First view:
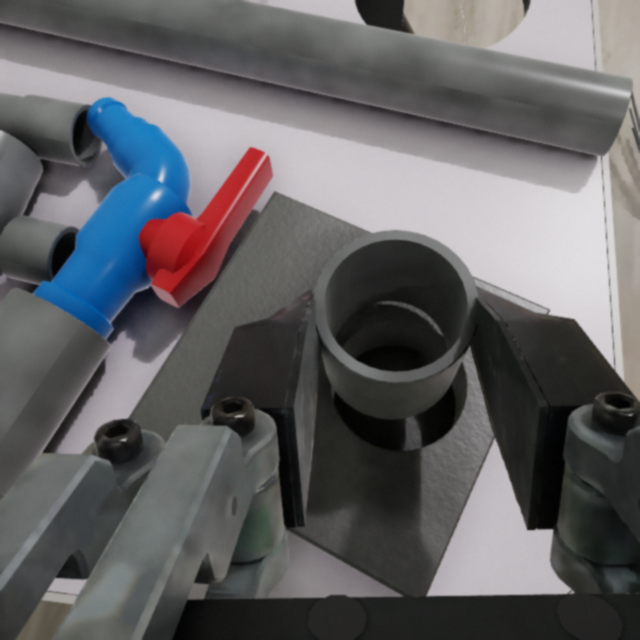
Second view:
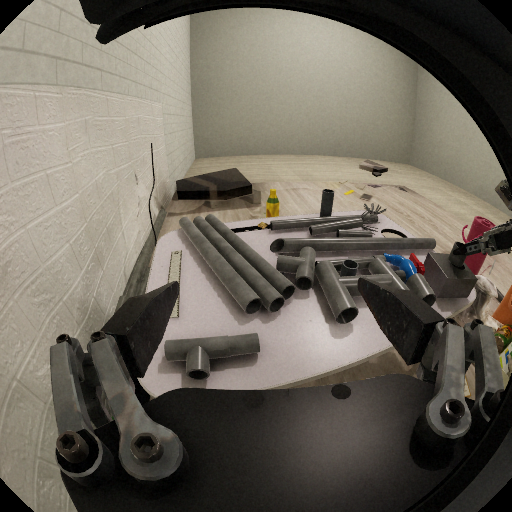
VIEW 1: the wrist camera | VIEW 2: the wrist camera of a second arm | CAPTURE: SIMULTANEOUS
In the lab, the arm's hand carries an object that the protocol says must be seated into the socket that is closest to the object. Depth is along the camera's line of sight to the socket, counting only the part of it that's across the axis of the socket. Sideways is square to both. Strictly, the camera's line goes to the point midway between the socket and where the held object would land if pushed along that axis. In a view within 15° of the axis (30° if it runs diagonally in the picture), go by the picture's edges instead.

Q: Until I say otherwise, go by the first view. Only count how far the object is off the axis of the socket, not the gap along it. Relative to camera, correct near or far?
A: Near
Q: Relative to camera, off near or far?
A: Far
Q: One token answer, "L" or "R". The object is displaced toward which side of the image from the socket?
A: L
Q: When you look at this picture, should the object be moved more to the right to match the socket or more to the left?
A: right
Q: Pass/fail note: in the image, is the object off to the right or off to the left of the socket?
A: Off to the left
